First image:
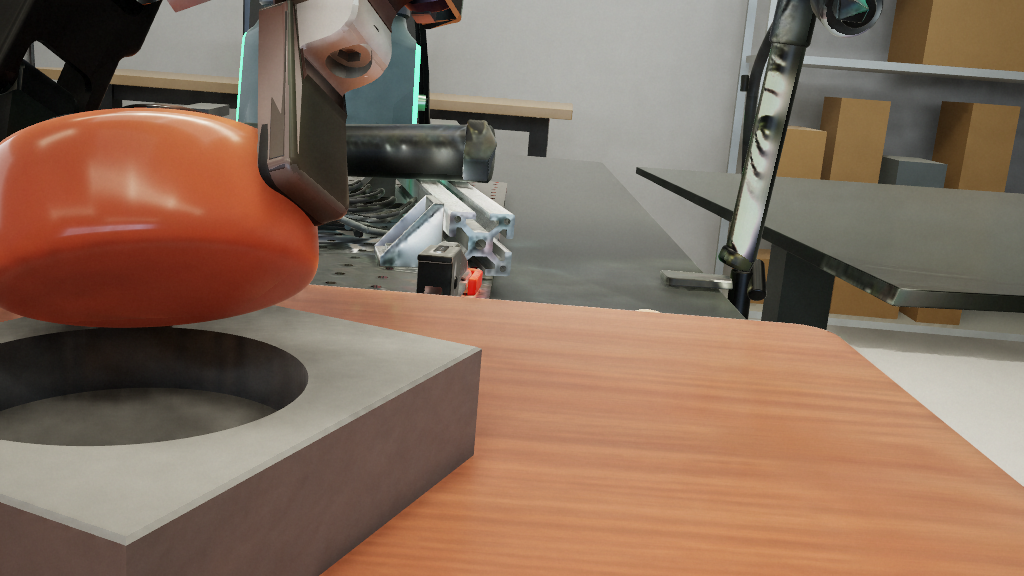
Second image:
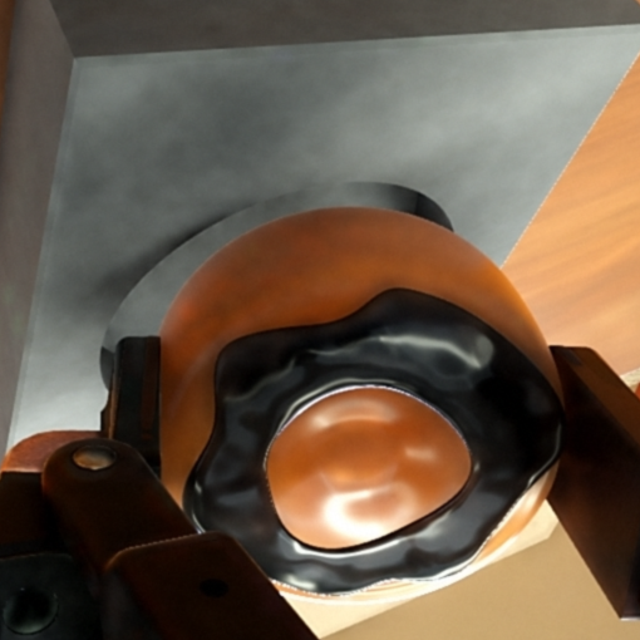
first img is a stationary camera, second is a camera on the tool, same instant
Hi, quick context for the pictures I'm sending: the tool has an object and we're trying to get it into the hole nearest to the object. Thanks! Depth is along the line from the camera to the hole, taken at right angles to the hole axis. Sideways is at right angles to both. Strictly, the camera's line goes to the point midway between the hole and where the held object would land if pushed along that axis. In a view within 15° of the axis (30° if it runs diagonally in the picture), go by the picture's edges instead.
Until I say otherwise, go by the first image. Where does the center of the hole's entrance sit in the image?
[127, 375]

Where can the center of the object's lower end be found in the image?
[158, 290]

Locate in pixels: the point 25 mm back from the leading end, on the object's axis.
[151, 165]

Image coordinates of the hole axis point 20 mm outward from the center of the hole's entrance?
[126, 269]

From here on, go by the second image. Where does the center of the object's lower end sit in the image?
[337, 366]

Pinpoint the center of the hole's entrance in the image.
[280, 316]

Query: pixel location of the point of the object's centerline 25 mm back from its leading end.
[360, 465]

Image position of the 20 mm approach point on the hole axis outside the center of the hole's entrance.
[329, 413]

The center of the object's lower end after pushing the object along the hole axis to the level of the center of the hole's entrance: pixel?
[298, 292]

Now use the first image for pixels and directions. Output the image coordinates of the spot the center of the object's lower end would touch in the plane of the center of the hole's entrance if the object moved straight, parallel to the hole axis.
[158, 369]

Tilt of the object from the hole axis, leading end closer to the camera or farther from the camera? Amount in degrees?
Closer, 31°

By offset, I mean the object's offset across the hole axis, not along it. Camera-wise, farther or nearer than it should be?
Farther

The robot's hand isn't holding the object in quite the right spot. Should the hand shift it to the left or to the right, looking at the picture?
It should shift it to the left.

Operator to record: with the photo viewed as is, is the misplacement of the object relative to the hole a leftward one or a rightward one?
Rightward

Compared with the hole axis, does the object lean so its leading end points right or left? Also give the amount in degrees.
Right, 2°

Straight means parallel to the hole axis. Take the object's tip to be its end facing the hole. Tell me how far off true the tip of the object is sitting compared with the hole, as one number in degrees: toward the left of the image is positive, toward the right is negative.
-2°

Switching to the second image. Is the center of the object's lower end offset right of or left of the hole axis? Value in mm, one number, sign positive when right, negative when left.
4.5

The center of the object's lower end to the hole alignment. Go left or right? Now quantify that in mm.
Left, 4.5 mm

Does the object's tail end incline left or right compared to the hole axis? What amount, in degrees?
Left, 9°

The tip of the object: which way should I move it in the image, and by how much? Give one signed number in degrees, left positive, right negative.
9°
